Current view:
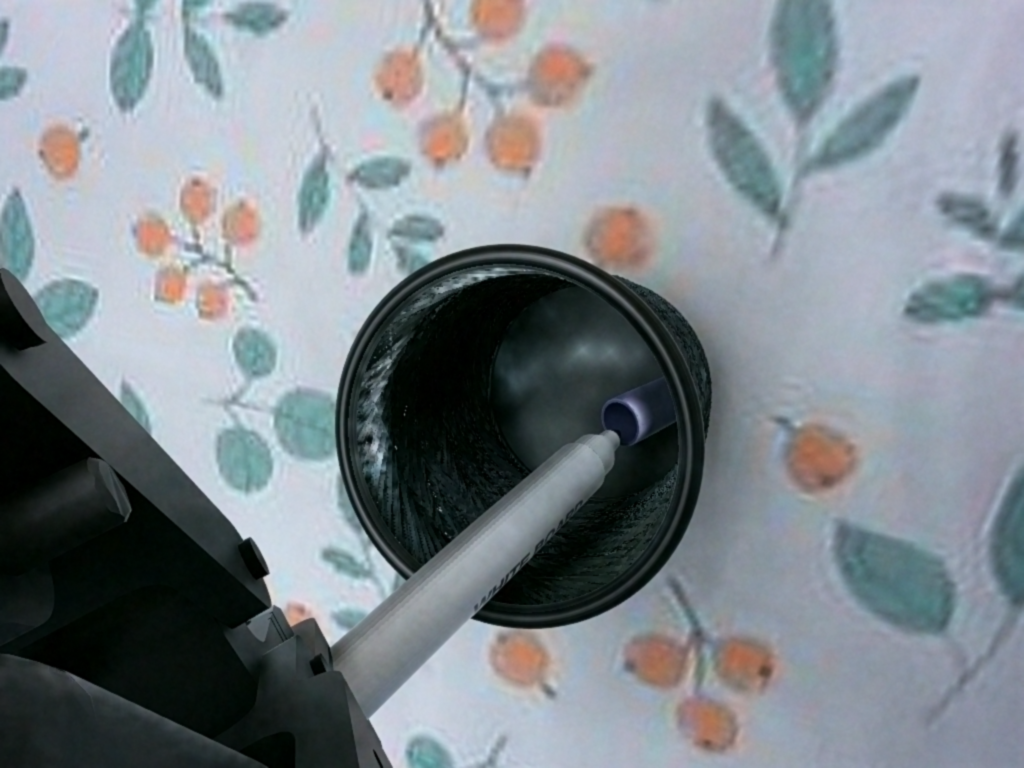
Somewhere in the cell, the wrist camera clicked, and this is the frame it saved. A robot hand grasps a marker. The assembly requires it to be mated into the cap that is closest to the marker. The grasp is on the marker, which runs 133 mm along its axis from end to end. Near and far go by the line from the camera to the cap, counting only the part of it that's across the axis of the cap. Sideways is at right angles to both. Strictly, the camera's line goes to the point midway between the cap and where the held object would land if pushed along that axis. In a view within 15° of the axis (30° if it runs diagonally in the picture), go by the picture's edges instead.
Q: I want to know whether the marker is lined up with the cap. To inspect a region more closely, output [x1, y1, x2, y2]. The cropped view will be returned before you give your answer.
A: [540, 350, 670, 480]
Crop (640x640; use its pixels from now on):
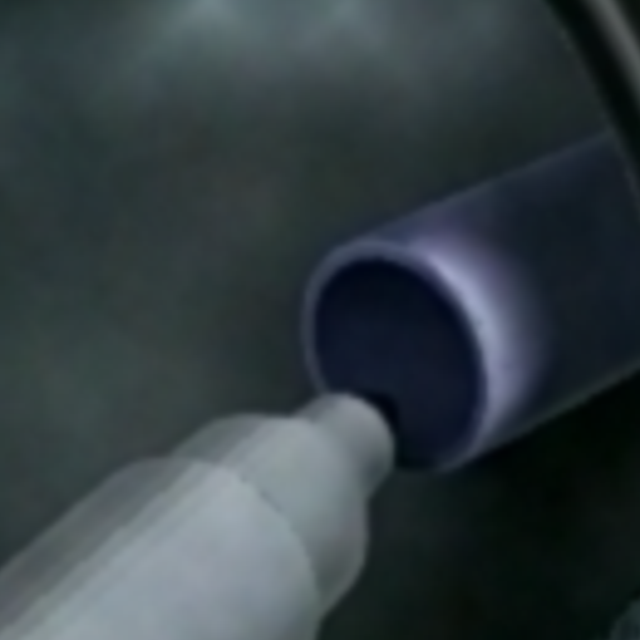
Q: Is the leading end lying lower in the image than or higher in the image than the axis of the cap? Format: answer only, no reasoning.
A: Lower
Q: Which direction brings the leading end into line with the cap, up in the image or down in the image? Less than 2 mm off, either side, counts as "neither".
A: Up
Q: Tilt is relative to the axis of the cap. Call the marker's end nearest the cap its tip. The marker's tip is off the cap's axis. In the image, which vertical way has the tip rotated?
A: Up
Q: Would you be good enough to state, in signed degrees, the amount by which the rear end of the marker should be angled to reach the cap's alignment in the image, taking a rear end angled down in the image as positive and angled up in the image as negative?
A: -9°
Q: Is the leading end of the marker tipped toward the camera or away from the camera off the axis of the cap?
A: Away
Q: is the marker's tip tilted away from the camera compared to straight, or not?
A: yes
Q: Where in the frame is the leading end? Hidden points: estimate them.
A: (386, 404)
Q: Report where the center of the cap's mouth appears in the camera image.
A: (393, 358)
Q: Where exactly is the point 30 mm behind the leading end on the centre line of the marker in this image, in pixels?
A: (167, 608)
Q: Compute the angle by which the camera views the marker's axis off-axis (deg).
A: 34 deg
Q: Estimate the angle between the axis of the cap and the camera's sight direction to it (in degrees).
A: 45 deg
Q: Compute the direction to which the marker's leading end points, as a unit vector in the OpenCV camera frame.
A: [0.53, -0.33, 0.78]
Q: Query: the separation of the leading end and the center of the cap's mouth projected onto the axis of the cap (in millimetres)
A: 3.0 mm
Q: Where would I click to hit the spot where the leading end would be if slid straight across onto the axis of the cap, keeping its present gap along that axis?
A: (363, 373)
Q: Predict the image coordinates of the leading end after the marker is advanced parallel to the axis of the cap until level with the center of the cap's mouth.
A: (416, 389)
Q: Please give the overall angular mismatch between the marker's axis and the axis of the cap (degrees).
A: 16 deg
